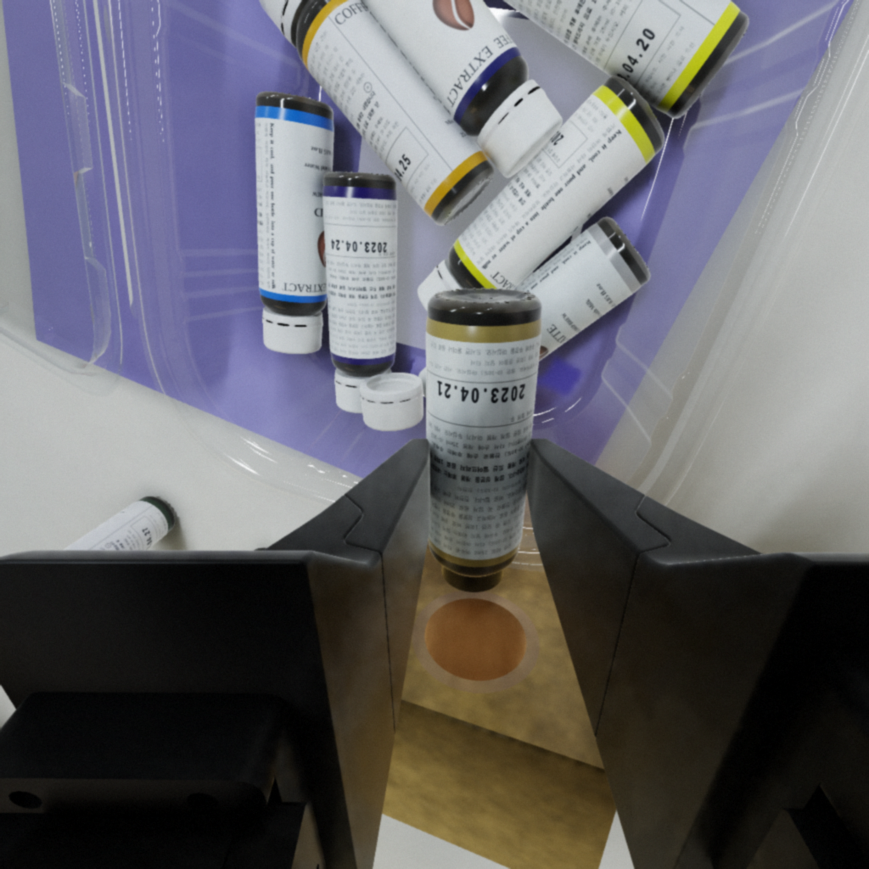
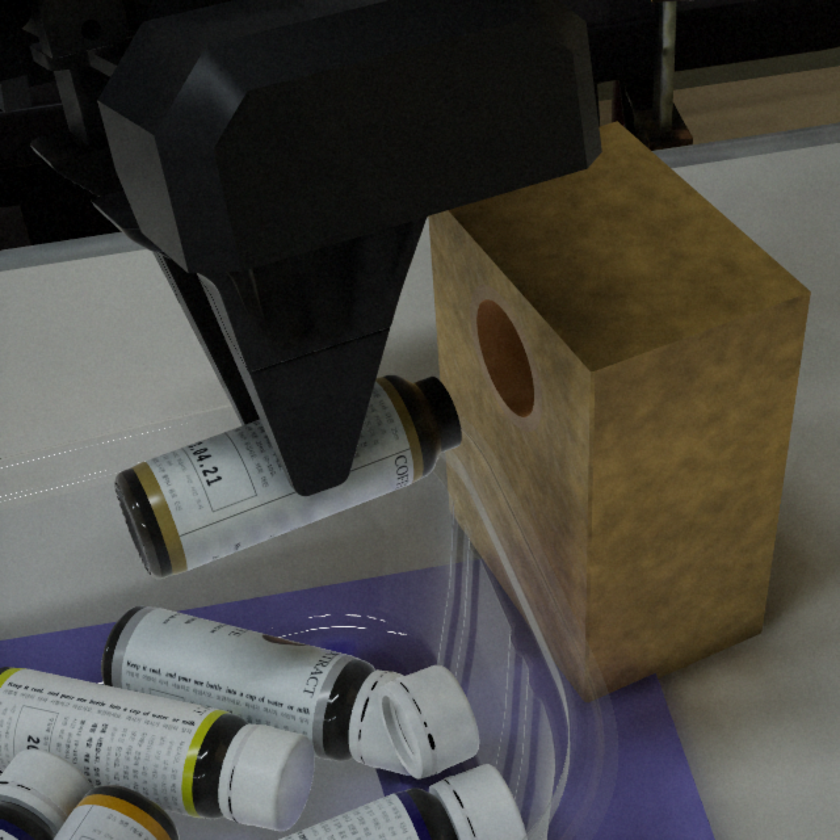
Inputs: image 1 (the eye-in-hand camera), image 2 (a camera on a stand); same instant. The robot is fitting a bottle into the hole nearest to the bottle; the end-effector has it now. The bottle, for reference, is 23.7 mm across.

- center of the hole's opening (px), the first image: [475, 635]
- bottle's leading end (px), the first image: [472, 570]
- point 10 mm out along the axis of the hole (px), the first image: [477, 606]
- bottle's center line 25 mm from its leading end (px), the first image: [476, 488]
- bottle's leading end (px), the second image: [444, 411]
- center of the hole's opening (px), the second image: [504, 358]
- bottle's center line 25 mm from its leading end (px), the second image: [337, 451]
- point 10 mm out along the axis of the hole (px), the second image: [463, 373]
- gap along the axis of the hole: 16 mm
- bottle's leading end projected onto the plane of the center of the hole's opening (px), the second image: [512, 386]
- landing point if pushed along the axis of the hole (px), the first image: [469, 616]
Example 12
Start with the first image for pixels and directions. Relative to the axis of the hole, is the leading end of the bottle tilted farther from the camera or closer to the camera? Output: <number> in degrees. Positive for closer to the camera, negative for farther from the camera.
0
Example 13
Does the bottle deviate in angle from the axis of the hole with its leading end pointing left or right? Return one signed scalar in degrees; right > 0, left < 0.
+1
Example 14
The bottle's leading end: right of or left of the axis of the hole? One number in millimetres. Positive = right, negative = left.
-2
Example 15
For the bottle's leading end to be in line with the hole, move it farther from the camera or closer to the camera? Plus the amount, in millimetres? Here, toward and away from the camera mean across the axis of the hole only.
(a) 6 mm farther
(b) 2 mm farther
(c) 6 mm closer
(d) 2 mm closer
c
